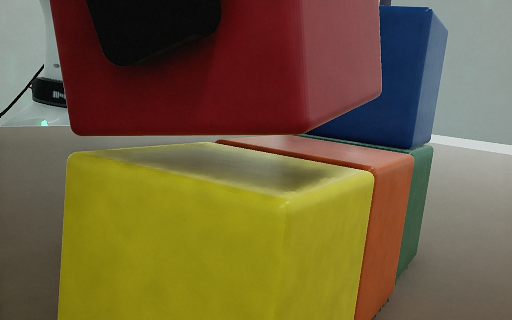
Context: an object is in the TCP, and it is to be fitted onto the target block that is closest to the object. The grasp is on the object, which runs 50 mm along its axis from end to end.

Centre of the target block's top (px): (234, 162)
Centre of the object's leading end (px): (240, 115)
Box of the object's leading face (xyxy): [68, 97, 383, 138]
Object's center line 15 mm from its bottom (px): (233, 44)
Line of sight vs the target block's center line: 81°
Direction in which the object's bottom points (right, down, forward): [0.09, 0.97, 0.21]
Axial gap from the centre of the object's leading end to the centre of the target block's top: 10.1 mm
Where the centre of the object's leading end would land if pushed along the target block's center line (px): (235, 162)

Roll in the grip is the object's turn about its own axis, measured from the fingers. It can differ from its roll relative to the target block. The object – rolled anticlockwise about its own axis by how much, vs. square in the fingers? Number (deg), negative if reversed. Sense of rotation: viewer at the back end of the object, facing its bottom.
5

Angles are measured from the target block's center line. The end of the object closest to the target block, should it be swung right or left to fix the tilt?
It should be swung left.

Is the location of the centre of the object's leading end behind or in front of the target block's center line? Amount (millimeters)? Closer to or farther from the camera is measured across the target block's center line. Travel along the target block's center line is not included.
In front, 0.3 mm

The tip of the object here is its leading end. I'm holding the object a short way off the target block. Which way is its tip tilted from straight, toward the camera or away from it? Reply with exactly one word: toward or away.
away

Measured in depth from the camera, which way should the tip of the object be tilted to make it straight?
Toward the camera

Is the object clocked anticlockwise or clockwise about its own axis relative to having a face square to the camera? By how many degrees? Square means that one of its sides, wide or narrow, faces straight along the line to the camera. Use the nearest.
Clockwise, 30°

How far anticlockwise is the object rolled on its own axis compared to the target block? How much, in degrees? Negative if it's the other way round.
2
